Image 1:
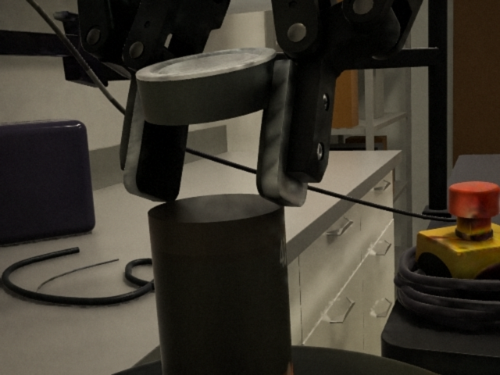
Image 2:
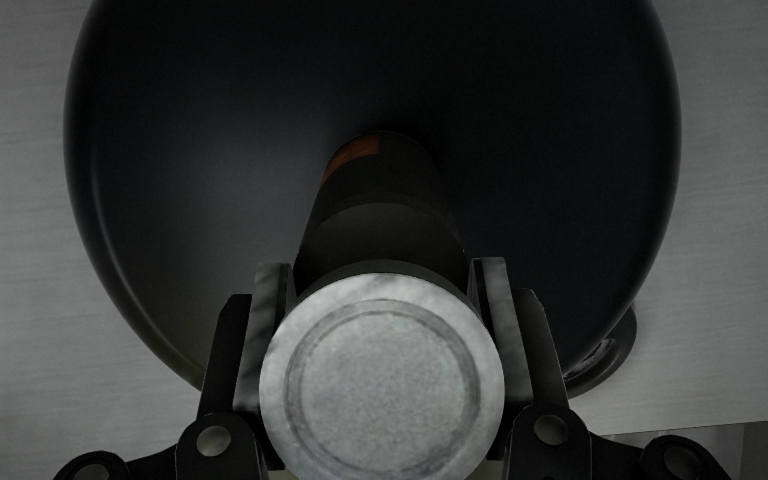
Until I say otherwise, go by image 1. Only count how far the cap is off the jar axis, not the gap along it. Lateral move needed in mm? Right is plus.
-1.0 mm

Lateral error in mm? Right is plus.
1.0 mm

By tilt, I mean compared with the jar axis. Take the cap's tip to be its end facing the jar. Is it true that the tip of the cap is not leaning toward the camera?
Yes

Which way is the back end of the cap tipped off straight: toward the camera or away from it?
The back end is tipped toward the camera.

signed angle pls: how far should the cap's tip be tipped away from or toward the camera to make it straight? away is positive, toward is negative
-10.1°

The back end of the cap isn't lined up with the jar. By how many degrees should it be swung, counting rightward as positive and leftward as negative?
+6.2°

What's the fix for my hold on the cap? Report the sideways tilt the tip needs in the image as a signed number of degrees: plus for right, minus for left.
-6.2°

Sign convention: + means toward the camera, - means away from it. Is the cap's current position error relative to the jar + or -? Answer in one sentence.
The error is -.

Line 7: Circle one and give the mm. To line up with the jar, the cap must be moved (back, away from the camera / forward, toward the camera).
Forward, toward the camera, 2.3 mm

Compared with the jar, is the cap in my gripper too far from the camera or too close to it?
It's too far from the camera.
